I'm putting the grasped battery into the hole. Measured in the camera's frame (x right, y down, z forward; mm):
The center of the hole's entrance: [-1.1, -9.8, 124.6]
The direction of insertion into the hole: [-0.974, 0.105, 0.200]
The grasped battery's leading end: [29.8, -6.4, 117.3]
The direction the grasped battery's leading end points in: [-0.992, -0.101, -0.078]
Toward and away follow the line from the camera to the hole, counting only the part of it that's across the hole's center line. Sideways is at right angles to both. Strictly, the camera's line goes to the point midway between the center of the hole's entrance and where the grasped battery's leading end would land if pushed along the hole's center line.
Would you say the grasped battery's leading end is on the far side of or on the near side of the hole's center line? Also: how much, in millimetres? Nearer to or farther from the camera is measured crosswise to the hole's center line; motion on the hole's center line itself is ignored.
Near side, 1.4 mm
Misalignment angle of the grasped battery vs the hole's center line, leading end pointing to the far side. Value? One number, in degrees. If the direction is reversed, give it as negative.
-16
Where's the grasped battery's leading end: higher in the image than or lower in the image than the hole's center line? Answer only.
Lower
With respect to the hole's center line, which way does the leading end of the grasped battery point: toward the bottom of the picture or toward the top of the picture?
Up
